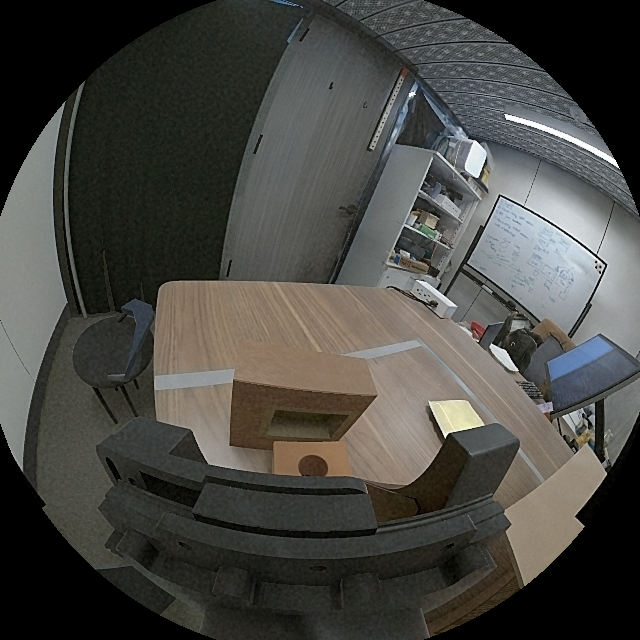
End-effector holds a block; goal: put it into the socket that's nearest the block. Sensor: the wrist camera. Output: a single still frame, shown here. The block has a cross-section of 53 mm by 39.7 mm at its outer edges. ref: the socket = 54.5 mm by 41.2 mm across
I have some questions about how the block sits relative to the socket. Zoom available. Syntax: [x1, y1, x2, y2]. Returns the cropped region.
[220, 340, 400, 520]
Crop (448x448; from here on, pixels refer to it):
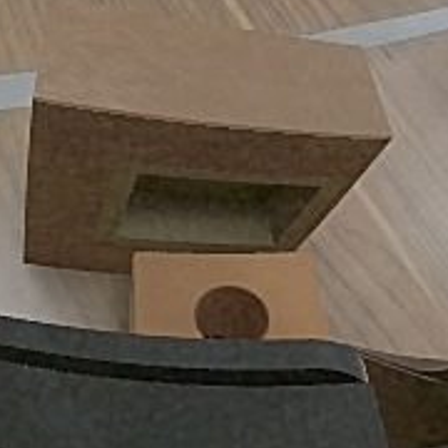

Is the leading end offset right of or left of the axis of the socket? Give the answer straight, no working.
left

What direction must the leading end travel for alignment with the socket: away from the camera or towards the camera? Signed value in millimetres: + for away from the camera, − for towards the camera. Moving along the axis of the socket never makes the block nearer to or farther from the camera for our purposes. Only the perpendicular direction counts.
-18.7

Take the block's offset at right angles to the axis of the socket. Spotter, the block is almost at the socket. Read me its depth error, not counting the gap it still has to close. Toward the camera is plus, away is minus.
-18.7 mm

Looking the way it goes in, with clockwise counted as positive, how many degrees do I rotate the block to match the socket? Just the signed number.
+7

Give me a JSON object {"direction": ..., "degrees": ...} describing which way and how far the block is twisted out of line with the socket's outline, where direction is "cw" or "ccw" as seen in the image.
{"direction": "ccw", "degrees": 7}

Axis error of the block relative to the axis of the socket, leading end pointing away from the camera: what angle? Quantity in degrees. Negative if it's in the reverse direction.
6

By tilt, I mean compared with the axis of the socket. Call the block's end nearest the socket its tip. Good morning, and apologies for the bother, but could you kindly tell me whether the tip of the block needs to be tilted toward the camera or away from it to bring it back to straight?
Toward

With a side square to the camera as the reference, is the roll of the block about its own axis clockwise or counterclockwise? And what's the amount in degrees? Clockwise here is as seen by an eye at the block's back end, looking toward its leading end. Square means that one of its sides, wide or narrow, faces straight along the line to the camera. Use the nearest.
10 degrees clockwise
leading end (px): (215, 282)
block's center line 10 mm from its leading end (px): (217, 309)
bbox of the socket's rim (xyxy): [116, 172, 322, 245]
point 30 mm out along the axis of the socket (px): (224, 305)
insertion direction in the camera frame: [-0.12, -0.59, 0.80]
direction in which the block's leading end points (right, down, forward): [-0.12, -0.50, 0.86]
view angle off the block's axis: 63 degrees
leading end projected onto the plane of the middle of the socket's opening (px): (210, 240)
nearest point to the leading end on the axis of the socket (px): (219, 259)
